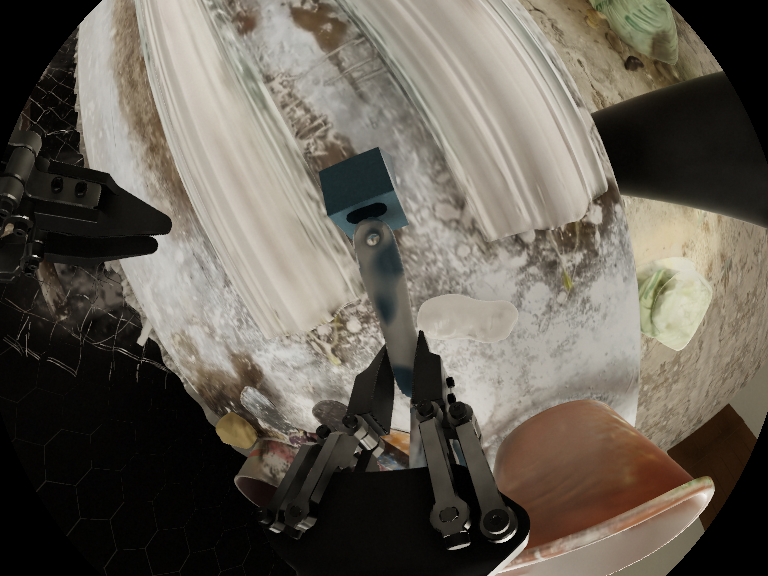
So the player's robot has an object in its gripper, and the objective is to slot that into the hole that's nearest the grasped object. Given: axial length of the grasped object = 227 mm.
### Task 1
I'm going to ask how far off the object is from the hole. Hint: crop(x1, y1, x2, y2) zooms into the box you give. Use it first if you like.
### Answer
crop(280, 160, 470, 350)
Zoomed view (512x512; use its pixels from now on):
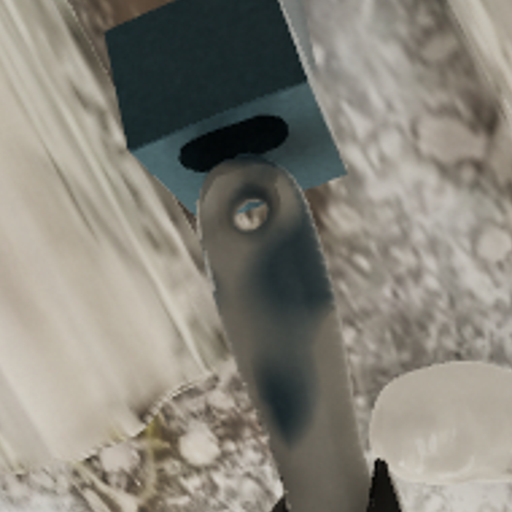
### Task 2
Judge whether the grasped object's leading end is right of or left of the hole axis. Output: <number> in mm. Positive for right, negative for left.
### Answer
-0.5
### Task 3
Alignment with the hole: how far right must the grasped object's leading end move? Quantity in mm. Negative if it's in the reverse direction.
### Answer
0.5
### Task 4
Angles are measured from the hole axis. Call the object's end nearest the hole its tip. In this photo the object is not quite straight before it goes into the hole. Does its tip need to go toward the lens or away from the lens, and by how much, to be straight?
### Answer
Away from the lens, 4°
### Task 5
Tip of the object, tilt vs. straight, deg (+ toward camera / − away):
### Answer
4°
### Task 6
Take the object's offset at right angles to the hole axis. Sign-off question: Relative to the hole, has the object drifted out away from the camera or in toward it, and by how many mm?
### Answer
Out away from the camera, 2.2 mm
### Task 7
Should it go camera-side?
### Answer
Yes.
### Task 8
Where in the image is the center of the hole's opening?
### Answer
[233, 144]
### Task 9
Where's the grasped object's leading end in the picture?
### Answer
[235, 160]
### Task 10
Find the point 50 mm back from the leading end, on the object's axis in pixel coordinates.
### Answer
[297, 369]
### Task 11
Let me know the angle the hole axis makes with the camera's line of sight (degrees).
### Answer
59°
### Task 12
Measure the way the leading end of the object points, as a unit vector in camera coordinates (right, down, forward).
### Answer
[-0.28, -0.94, 0.18]
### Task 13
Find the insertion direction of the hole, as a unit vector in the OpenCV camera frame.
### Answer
[-0.26, -0.93, 0.26]
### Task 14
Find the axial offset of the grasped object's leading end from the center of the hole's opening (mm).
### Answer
3.0 mm
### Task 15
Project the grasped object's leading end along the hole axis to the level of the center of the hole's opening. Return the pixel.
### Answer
[232, 149]
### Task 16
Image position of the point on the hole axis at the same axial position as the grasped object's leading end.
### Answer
[236, 155]
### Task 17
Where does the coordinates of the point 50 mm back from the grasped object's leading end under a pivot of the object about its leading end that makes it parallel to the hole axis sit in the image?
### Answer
[294, 366]
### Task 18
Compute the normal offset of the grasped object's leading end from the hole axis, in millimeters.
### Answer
2.3 mm
